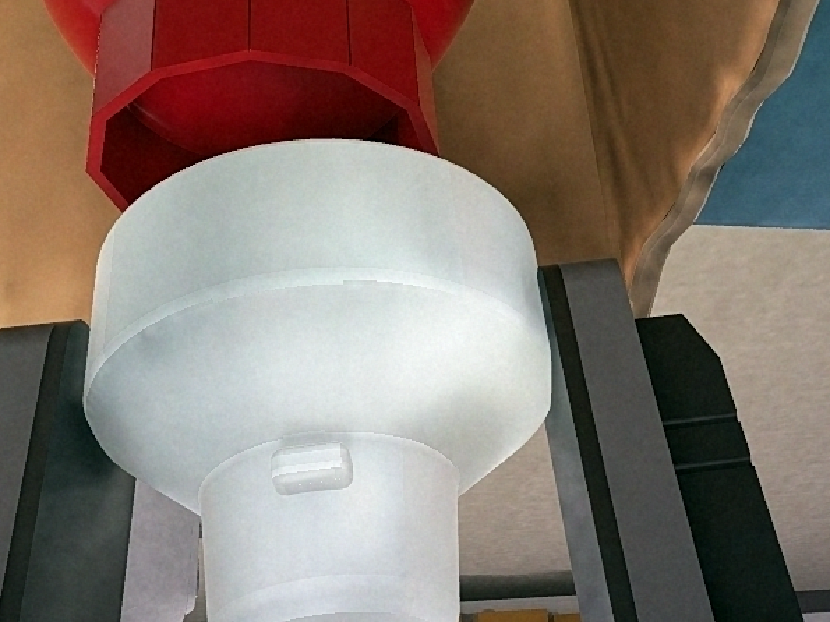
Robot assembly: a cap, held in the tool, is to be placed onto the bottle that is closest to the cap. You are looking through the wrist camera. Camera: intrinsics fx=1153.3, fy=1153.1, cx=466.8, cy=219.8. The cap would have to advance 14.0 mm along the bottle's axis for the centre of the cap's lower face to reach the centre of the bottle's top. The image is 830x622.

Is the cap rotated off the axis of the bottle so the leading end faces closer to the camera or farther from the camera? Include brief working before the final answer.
Leading end at (321, 281)
30 mm back along its center line: (334, 584)
If it were straight, that would be at (331, 597)
The difference has a component of 10.8 px closer to the camera
At about 3.24 px/mm, that's 10.8 / 3.24 = 3.3 mm
Its tail end leans asin(3.3 / 30) = 6° that way, so its leading end points farther from the camera
Final answer: Farther
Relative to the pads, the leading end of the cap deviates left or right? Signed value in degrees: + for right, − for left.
0
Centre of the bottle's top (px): (265, 164)
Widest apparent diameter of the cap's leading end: 438 px
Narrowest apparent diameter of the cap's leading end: 254 px
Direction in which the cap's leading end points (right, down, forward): [-0.11, -0.78, 0.61]
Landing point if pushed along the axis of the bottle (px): (317, 162)
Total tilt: 6°
